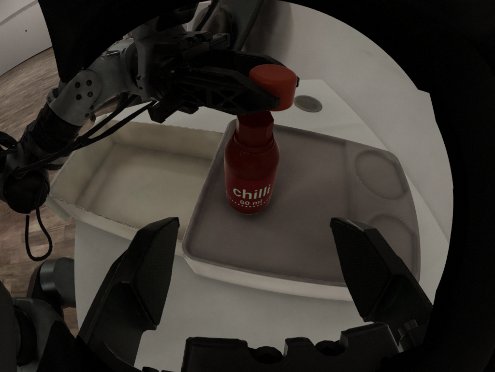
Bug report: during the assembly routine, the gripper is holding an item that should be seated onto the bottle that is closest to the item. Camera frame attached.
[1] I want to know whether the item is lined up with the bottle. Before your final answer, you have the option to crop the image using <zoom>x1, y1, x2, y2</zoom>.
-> <zoom>220, 40, 330, 150</zoom>
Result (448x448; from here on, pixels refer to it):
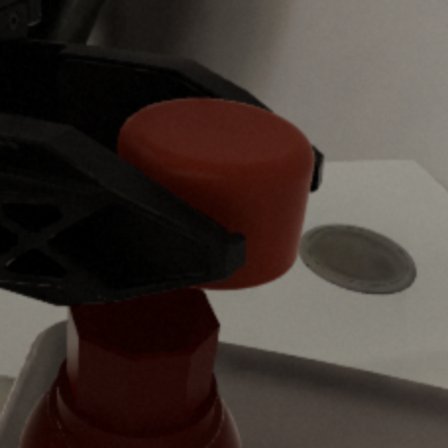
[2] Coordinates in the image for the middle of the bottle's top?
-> (144, 313)
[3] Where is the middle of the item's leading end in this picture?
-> (206, 239)
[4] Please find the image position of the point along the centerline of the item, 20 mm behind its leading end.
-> (218, 131)
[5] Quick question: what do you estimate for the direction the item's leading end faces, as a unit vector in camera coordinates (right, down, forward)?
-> [-0.03, 0.59, 0.80]
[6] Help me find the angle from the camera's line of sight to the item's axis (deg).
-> 59 degrees
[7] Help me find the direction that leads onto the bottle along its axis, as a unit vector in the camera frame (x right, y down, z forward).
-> [-0.04, 0.58, 0.82]
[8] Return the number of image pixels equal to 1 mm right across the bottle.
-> 6.2
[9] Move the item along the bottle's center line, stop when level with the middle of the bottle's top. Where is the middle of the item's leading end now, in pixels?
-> (200, 283)
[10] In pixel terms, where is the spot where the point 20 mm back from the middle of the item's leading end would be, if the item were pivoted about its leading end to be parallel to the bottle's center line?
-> (220, 133)
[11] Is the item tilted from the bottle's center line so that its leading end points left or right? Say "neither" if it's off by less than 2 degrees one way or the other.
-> neither
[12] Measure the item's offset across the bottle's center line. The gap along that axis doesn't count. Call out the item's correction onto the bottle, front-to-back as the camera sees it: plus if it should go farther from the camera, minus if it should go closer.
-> -10.6 mm
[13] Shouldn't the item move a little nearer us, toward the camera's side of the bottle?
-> Yes
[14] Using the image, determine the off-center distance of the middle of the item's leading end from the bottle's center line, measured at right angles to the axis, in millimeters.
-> 13.7 mm
